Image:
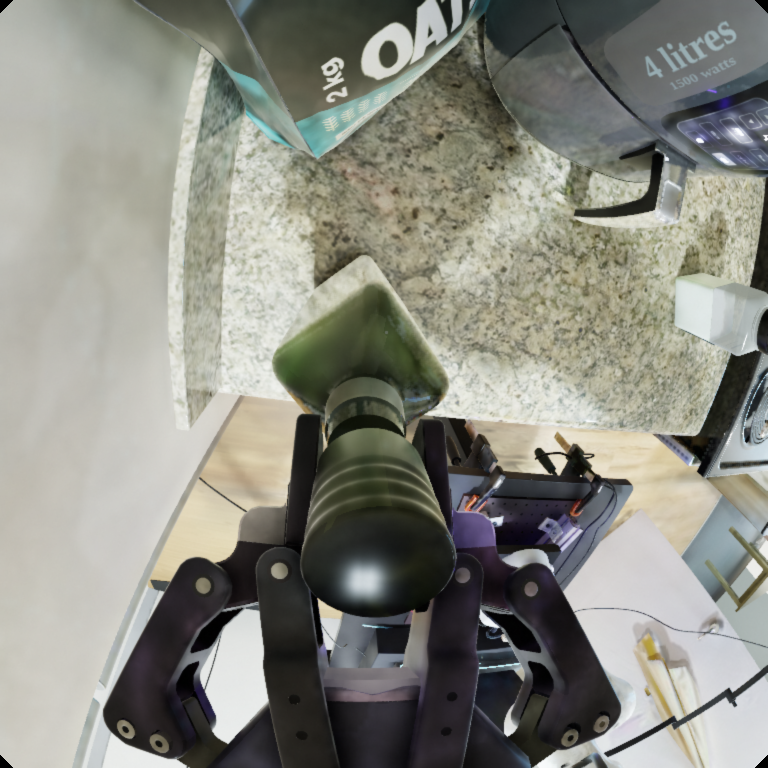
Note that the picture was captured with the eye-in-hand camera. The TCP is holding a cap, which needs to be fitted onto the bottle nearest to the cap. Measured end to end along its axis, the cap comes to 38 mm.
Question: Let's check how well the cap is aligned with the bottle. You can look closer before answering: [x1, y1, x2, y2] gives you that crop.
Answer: [210, 330, 550, 670]
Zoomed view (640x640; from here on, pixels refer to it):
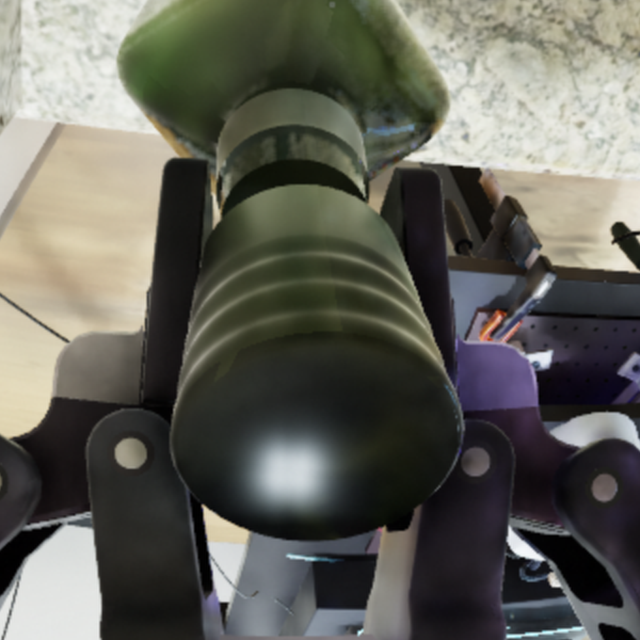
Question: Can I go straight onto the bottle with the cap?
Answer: Not yet. Tilt the cap's back end 9° away from the camera, pivoting on its leading end. Move the cap 5.9 mm away from the camera. Then guide it straight on.
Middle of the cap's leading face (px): [301, 278]
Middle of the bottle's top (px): [295, 224]
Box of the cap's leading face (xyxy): [199, 184, 403, 361]
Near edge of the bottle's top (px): [290, 158]
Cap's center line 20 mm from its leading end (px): [309, 357]
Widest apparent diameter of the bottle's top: 150 px
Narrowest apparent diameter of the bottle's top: 123 px
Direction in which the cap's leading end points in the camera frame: [-0.08, -0.26, 0.96]
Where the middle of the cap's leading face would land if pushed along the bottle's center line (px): [295, 196]
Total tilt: 9°
